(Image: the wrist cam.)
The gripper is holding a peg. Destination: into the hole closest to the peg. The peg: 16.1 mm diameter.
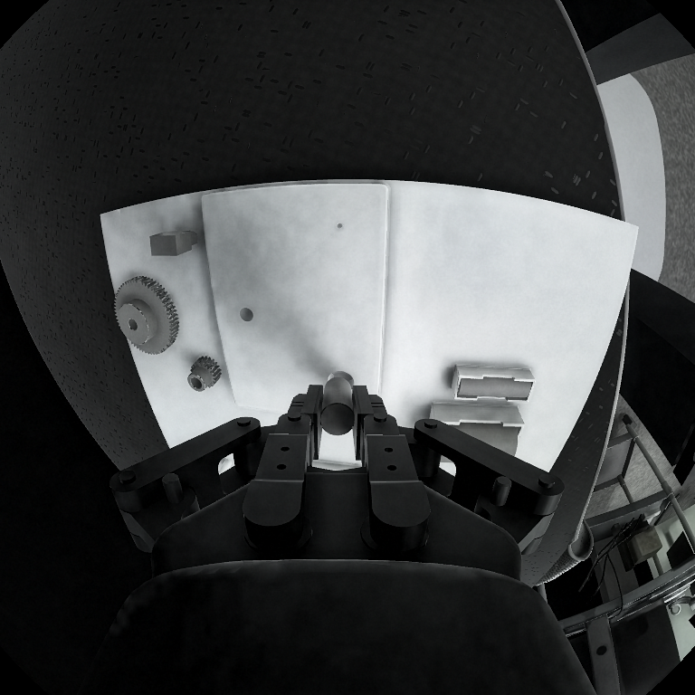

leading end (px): (337, 389)
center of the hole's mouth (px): (340, 382)
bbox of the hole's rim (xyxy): [327, 371, 354, 393]
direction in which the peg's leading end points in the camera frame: [-0.03, -0.15, 0.99]
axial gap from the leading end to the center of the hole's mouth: 12.0 mm
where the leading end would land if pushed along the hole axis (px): (340, 378)
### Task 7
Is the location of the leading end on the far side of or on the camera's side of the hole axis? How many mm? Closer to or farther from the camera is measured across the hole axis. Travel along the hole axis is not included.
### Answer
camera's side, 2.7 mm
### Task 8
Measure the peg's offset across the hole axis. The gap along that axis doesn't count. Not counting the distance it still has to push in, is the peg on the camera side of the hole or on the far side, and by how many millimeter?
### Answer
On the camera side, 2.7 mm.
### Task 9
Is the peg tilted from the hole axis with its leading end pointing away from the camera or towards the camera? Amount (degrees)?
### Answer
away, 22 degrees
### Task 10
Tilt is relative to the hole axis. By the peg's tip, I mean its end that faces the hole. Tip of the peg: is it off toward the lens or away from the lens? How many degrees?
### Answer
Away from the lens, 22°
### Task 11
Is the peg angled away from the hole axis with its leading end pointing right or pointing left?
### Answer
left
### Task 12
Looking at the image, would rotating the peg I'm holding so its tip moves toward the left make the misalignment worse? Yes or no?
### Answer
Yes
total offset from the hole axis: 2.8 mm
